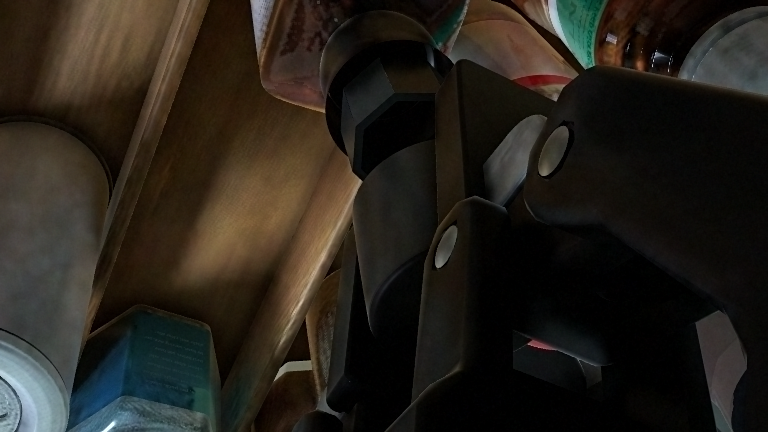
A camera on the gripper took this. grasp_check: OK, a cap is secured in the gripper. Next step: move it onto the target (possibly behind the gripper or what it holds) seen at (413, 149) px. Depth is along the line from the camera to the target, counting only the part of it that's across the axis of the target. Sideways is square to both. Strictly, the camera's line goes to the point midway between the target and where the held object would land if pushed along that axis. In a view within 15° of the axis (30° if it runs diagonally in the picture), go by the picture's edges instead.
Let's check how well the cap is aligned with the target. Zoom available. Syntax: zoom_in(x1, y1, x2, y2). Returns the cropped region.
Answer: zoom_in(260, 20, 600, 360)
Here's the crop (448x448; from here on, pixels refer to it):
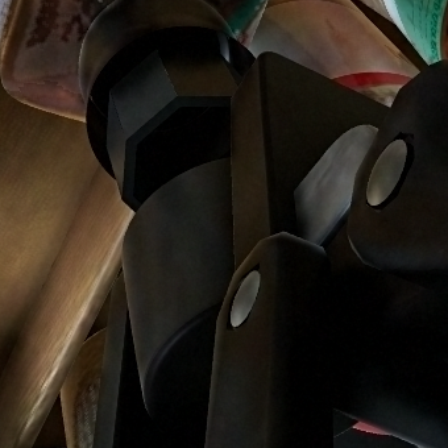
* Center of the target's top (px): (202, 171)
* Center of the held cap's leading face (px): (235, 244)
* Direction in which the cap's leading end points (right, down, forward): [-0.16, -0.69, 0.71]
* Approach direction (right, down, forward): [-0.17, -0.51, 0.84]
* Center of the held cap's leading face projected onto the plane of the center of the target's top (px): (203, 171)
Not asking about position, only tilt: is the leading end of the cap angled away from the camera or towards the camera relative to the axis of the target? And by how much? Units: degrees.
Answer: Towards, 12 deg
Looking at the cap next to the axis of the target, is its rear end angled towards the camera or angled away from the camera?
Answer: Away
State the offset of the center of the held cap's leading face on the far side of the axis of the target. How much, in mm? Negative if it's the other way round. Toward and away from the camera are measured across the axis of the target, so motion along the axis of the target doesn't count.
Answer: 0
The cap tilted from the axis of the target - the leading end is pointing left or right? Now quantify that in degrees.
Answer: Right, 5 deg
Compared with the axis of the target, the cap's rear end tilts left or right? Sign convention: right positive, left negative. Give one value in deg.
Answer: -5
